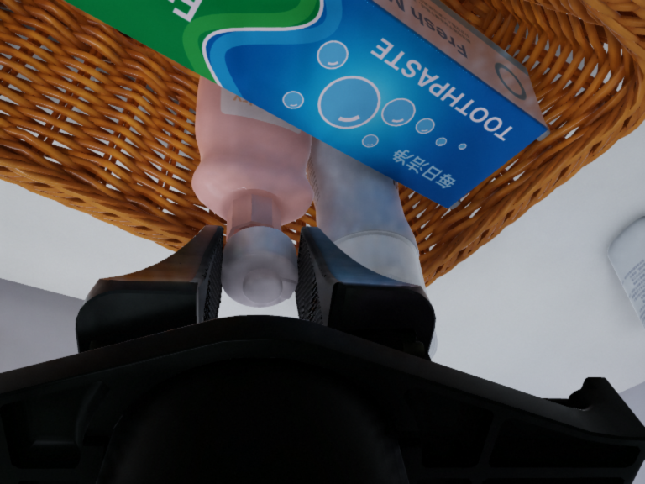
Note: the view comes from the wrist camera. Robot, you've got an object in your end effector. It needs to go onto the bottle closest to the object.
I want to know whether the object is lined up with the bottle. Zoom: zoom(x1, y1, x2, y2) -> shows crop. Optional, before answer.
zoom(180, 170, 350, 340)
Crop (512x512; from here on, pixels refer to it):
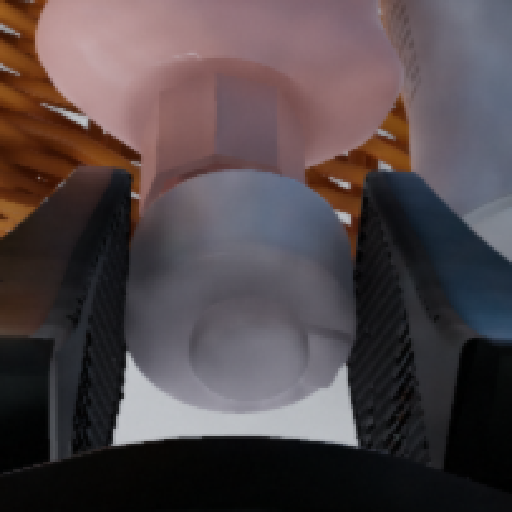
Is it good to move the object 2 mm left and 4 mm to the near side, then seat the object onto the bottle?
No. That move goes the wrong way. Tilt the object's rear end 10.1° to the far side, pivoting on its leading end. Shift the object 2 mm left and 4 mm to the far side. Then guide it straight on.
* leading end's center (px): [241, 251]
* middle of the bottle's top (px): [222, 209]
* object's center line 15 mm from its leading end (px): [240, 340]
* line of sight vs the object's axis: 40.3°
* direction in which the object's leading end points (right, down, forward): [-0.08, -0.63, 0.77]
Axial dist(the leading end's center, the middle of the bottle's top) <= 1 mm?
no
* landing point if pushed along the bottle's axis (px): [241, 186]
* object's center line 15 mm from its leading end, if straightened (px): [241, 356]
